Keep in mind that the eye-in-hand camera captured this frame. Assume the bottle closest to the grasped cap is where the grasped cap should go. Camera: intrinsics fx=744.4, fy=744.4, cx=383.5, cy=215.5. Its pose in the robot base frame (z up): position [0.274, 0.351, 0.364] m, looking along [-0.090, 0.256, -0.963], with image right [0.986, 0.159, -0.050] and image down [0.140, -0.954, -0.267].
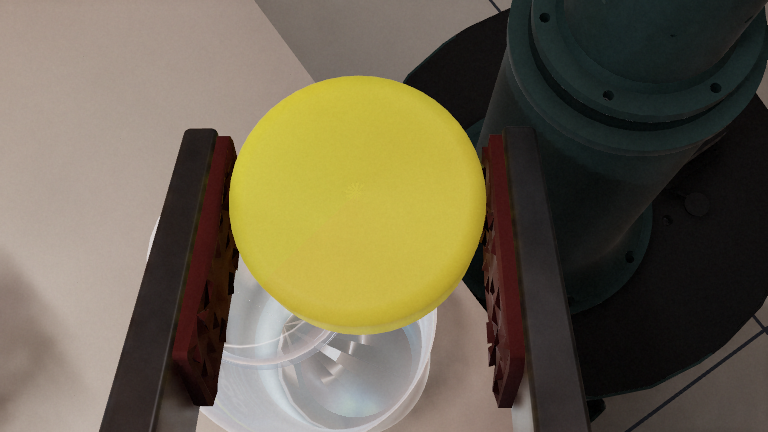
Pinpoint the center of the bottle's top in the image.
(246,256)
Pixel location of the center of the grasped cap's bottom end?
(361,217)
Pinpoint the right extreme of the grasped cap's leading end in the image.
(478,216)
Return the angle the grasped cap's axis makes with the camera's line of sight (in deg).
12.5
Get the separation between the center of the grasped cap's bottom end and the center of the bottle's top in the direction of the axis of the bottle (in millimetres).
7.6
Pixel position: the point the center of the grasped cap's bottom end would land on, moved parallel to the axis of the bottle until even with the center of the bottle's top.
(364,228)
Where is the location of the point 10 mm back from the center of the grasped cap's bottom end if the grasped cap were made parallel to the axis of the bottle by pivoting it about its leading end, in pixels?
(356,200)
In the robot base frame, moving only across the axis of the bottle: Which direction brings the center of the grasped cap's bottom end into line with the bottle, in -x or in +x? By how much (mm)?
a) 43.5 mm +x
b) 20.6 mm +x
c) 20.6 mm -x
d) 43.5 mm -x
c
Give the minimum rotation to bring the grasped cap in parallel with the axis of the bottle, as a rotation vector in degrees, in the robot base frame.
[-3, -2, 0]
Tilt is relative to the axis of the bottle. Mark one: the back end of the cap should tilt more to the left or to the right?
left
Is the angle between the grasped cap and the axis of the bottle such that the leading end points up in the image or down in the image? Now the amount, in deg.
3.2° up
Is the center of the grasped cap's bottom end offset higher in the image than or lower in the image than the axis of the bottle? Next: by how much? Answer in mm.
5.0 mm higher
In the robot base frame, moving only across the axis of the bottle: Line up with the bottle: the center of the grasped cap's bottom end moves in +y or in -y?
-y
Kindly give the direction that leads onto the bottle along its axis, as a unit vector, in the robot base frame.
[0.00, 0.00, -1.00]
